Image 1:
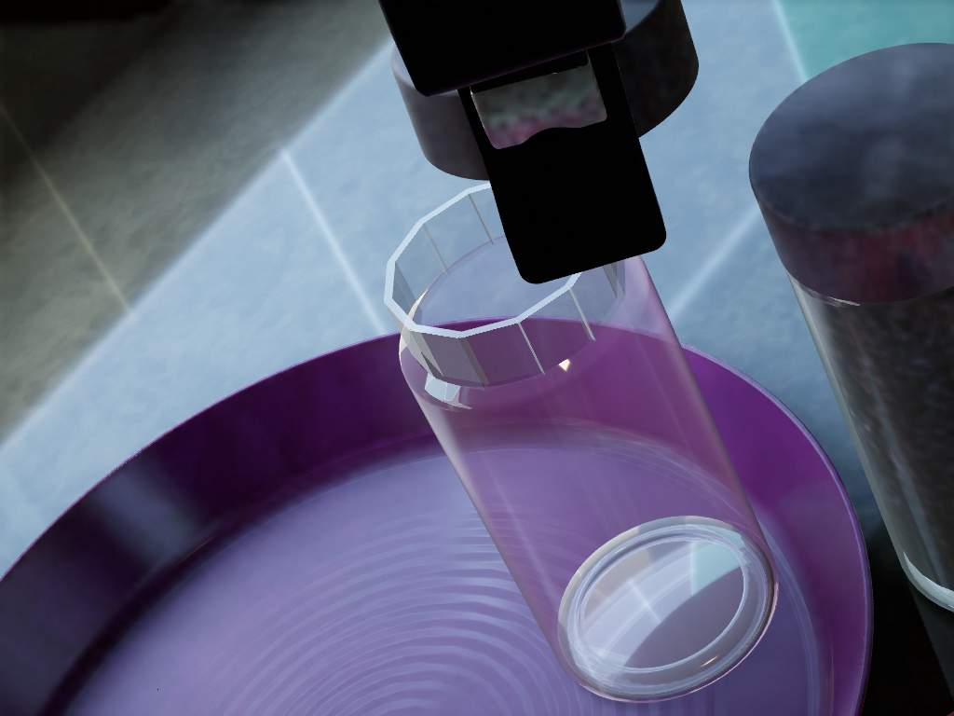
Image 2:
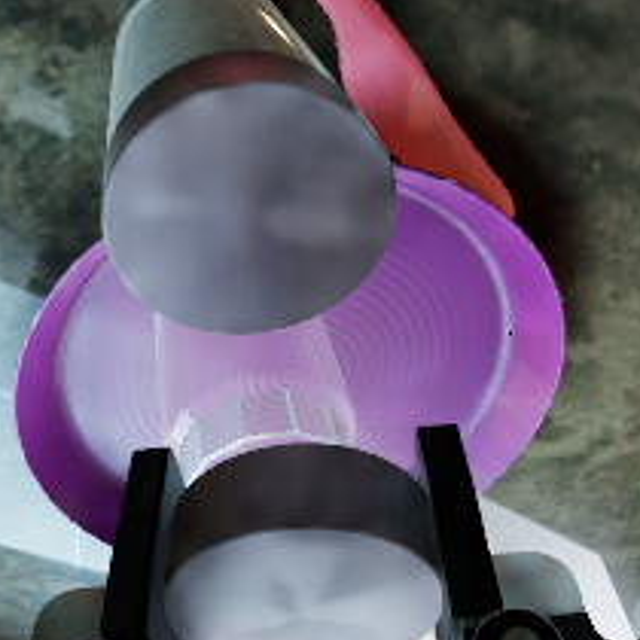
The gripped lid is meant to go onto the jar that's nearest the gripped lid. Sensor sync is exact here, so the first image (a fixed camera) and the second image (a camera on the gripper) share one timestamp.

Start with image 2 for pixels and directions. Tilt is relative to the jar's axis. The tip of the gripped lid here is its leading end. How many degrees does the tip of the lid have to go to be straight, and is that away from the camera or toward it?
4.1°, toward the camera
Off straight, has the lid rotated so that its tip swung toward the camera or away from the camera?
Away from the camera
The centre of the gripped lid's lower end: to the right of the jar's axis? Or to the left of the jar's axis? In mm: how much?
4 mm right
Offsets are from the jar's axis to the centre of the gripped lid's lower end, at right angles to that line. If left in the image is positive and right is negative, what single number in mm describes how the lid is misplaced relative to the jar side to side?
-4 mm
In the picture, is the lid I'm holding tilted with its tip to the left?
No
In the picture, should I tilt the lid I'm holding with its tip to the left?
Yes
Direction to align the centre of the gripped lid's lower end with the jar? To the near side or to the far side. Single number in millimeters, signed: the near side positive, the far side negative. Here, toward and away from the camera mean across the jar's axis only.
-19
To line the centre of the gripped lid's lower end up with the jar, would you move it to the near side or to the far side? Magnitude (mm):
19 mm to the far side
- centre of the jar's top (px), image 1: (492, 252)
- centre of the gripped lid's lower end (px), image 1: (558, 101)
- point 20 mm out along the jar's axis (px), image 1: (445, 157)
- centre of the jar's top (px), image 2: (271, 493)
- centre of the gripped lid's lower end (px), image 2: (302, 535)
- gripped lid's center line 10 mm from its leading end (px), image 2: (304, 587)
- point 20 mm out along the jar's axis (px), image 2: (288, 575)
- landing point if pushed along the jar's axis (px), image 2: (277, 425)
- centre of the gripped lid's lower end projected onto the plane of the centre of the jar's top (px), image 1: (613, 224)
